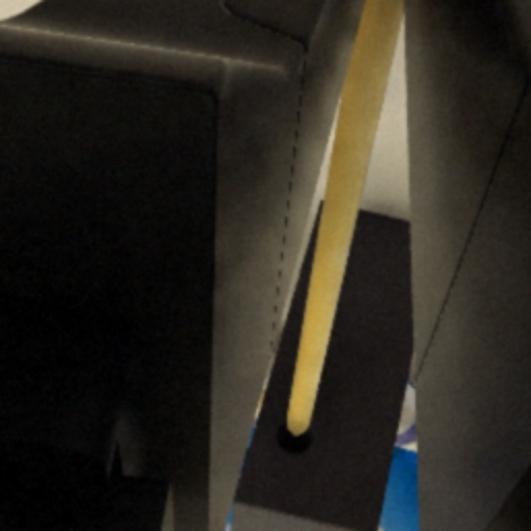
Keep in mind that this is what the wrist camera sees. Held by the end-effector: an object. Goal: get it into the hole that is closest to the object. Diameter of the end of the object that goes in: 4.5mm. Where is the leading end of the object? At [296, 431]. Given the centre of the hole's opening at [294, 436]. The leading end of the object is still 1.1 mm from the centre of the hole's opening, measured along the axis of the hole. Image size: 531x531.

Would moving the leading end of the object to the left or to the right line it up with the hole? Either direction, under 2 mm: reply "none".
none
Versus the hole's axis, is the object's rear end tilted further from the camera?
no
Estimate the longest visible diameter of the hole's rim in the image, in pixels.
36 px
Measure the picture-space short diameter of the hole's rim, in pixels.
32 px
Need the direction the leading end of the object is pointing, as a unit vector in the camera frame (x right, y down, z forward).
[-0.13, 0.48, 0.87]
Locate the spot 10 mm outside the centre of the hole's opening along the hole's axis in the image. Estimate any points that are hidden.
[298, 413]
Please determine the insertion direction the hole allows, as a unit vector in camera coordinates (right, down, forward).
[-0.13, 0.55, 0.83]
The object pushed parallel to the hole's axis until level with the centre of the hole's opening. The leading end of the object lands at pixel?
[295, 434]
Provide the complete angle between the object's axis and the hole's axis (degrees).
5°
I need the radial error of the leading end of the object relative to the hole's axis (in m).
0.0005 m
